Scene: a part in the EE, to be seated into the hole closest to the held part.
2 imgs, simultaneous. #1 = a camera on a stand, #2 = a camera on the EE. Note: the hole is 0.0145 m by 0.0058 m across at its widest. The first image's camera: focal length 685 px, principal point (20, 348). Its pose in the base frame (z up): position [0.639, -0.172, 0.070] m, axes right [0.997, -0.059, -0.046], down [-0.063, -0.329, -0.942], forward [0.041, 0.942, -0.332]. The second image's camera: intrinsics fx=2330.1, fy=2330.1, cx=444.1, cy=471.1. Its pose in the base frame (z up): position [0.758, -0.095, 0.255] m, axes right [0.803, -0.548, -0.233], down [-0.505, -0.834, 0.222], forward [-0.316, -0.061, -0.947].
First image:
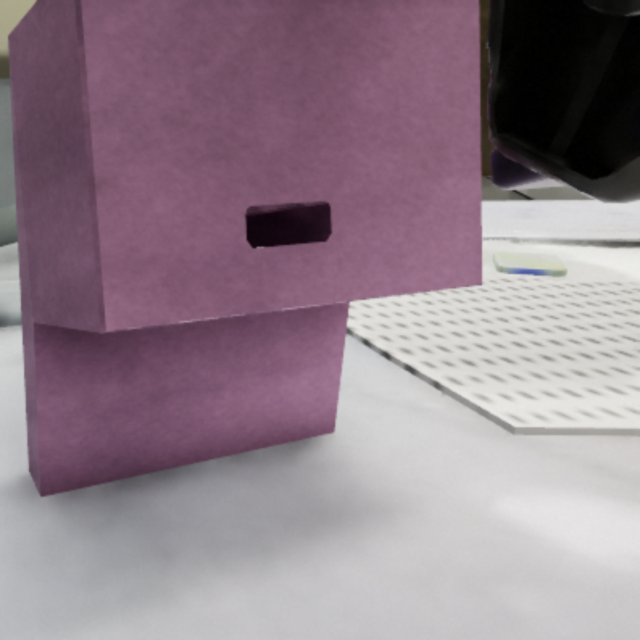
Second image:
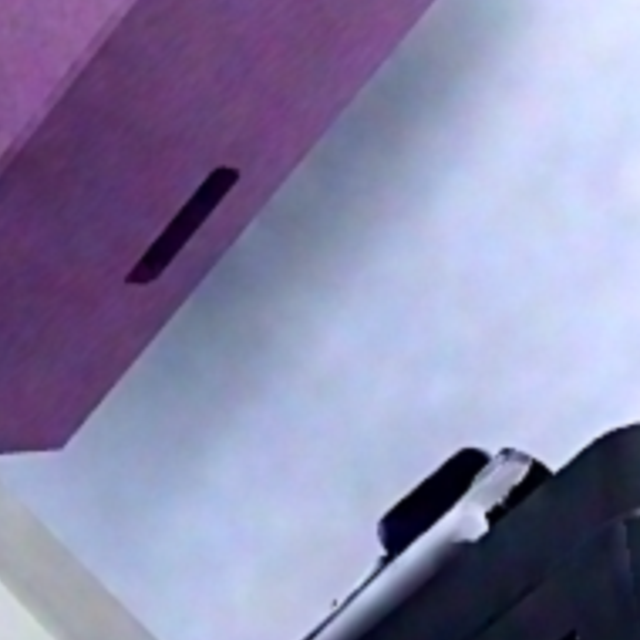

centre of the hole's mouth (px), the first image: (289, 224)
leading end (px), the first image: (537, 168)
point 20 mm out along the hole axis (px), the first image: (407, 209)
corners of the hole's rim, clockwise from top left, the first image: (245, 206), (330, 200), (331, 241), (247, 248)
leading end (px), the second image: (427, 483)
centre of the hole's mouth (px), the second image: (183, 226)
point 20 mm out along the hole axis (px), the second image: (326, 377)
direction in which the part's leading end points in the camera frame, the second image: [-0.54, -0.78, 0.31]
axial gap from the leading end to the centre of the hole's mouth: 34.1 mm
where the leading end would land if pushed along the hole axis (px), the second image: (176, 219)
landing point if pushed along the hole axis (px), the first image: (293, 207)
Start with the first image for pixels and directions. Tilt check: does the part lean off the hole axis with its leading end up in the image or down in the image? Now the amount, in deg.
7.4° down
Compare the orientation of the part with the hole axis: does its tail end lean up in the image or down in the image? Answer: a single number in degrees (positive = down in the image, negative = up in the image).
-7.4
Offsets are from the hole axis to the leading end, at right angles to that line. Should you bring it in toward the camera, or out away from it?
In toward the camera
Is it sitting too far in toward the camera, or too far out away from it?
Too far out away from it
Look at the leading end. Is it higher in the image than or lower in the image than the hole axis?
higher
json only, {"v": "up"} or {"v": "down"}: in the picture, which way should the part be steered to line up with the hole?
{"v": "down"}
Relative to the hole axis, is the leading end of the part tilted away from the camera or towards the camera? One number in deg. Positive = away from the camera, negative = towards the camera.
6.6
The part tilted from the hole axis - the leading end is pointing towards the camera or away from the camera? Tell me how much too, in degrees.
6.6° away
